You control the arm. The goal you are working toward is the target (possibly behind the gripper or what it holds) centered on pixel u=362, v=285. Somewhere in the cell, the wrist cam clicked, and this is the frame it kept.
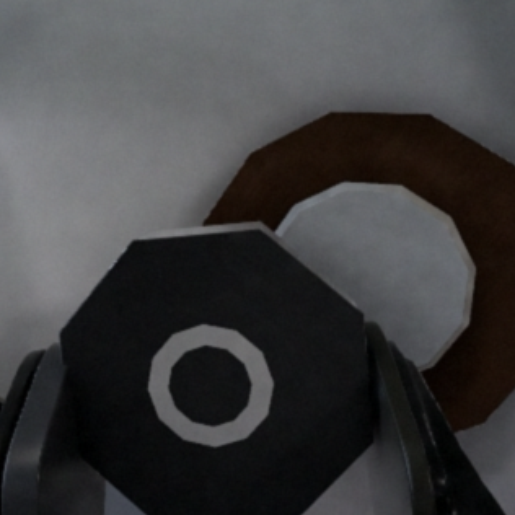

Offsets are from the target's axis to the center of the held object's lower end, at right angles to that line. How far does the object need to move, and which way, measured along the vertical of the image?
15.8 mm toward the top
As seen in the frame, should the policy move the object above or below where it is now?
Above
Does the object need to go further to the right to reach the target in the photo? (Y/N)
Y
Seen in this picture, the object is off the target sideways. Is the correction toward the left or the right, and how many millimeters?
Toward the right, 32.7 mm
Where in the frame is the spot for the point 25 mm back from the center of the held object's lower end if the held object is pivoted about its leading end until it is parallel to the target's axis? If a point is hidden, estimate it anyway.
[193, 374]
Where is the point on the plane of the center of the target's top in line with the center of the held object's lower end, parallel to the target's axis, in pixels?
[225, 341]
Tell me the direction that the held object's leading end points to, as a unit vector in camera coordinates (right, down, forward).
[0.17, -0.10, 0.98]
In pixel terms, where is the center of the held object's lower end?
[219, 348]
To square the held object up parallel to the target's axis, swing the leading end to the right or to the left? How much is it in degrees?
Right, 8°
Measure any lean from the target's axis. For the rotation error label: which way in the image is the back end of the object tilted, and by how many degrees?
Right, 8°
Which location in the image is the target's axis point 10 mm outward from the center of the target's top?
[363, 290]
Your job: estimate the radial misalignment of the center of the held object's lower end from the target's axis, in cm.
3.64 cm
